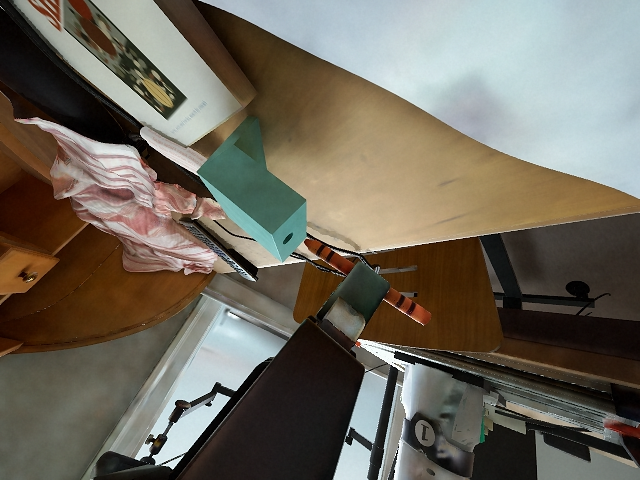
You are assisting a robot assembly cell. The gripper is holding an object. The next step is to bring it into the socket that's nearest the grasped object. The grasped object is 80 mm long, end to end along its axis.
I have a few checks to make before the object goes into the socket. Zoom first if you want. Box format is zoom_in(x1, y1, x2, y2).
zoom_in(270, 200, 370, 300)
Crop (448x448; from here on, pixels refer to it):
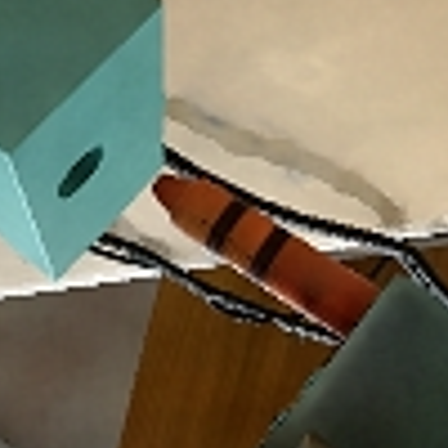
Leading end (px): (156, 181)
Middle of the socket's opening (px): (81, 172)
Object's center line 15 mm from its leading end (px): (250, 242)
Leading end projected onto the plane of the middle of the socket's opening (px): (106, 141)

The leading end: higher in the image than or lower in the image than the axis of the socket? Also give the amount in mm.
5.3 mm higher

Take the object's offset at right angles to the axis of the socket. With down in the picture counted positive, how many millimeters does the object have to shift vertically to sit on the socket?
5.3 mm

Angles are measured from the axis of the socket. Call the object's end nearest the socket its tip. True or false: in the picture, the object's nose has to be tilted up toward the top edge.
True

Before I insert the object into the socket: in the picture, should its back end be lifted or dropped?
Dropped
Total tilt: 6 degrees
